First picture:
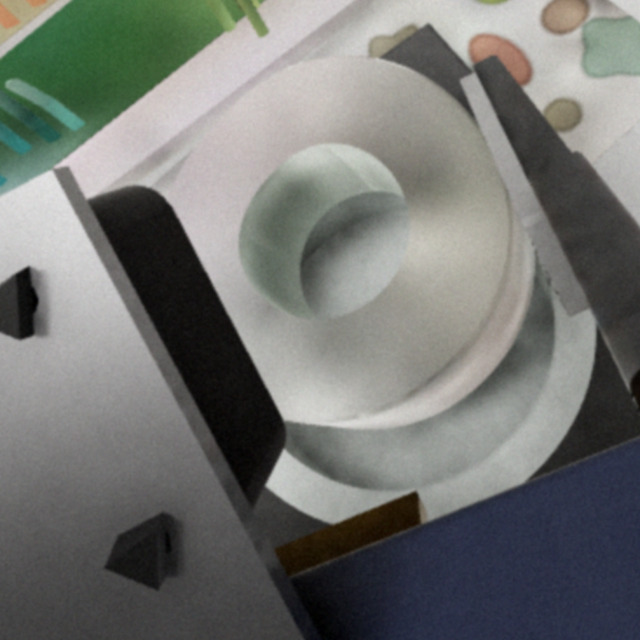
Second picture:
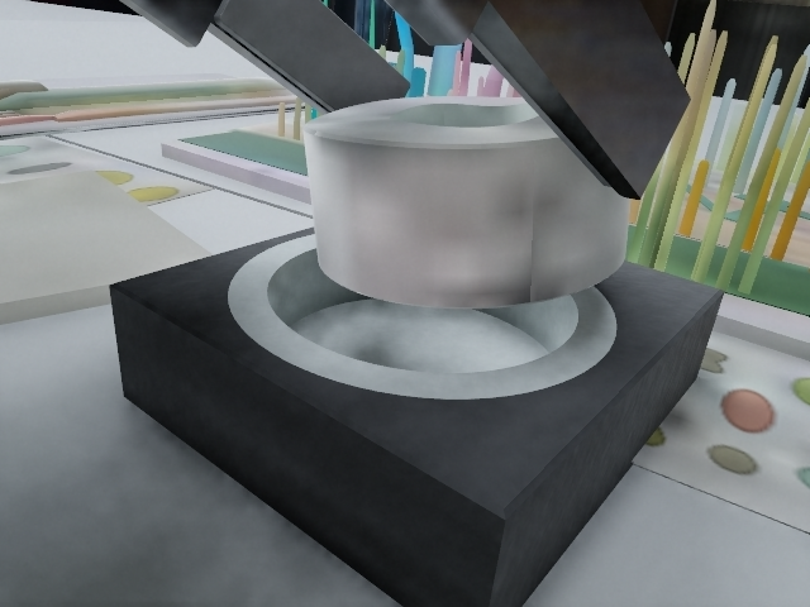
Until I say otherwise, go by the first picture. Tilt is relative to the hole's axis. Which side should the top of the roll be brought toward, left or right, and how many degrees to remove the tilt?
Right, 4°
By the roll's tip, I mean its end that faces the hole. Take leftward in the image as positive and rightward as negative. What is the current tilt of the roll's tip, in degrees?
-4°
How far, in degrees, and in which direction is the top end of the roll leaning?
4° to the left
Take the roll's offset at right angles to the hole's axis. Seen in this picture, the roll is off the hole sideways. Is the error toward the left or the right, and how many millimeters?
Toward the left, 1.9 mm
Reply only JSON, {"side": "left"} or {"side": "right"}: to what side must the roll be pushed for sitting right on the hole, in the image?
{"side": "right"}
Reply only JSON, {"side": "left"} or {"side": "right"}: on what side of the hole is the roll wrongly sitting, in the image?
{"side": "left"}
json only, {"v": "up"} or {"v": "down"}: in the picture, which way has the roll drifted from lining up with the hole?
{"v": "up"}
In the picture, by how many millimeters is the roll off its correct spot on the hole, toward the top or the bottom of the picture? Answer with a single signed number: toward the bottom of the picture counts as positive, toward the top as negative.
-10.4 mm
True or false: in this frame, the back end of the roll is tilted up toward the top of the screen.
False
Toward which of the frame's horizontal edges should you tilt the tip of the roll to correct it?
Toward the bottom edge
